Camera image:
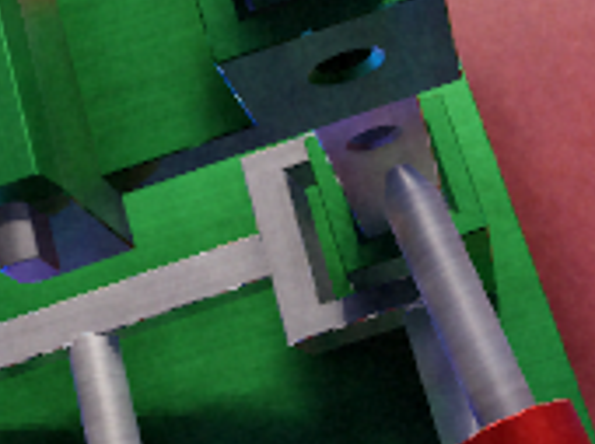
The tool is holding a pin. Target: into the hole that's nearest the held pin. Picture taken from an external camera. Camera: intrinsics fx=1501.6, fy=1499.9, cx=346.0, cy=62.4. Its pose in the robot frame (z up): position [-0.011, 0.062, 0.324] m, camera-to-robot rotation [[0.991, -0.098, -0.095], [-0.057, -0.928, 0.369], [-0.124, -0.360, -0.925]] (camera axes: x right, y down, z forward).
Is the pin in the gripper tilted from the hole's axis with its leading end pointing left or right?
Left

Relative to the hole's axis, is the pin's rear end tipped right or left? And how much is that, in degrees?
5 degrees right

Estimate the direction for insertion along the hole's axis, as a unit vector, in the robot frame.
[-0.24, 0.97, 0.02]

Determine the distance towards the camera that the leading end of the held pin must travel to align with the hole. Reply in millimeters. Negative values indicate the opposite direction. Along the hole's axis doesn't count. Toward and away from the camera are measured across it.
+1.3

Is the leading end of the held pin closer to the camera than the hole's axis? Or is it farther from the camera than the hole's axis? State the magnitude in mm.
1.3 mm farther

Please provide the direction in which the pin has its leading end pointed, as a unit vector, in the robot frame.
[-0.32, 0.95, -0.05]
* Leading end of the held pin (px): (397, 168)
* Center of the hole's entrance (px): (345, 65)
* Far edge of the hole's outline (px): (349, 76)
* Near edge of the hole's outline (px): (341, 53)
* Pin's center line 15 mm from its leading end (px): (454, 296)
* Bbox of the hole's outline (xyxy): [314, 50, 376, 79]
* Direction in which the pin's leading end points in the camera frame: [-0.37, -0.83, 0.43]
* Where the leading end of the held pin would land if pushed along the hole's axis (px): (361, 64)
